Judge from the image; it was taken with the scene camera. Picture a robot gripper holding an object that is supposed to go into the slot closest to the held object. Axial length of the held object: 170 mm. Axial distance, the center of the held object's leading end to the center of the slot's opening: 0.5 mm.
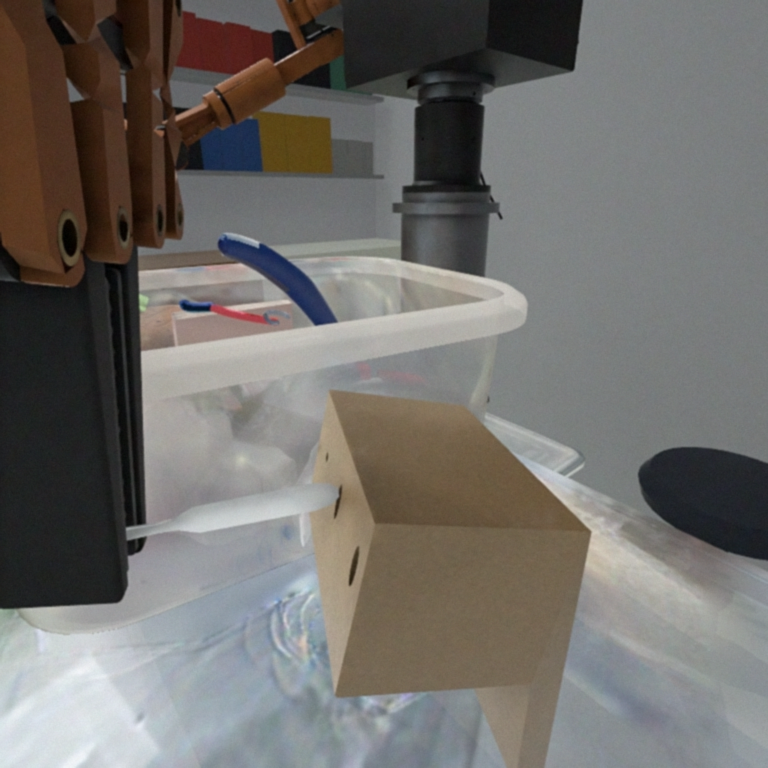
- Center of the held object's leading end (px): (338, 492)
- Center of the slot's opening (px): (338, 501)
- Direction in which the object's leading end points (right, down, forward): [0.98, -0.16, 0.15]
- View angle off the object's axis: 89.2 deg
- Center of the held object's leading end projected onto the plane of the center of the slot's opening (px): (340, 492)
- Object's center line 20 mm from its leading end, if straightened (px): (246, 487)

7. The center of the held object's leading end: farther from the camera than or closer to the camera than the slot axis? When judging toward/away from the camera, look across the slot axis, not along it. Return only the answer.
Closer

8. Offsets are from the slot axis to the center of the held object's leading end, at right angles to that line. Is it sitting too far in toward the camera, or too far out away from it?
Too far in toward the camera

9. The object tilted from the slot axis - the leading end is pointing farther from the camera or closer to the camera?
Closer

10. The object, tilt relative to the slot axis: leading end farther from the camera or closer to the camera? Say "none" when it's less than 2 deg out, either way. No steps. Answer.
Closer
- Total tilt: 18.1 deg
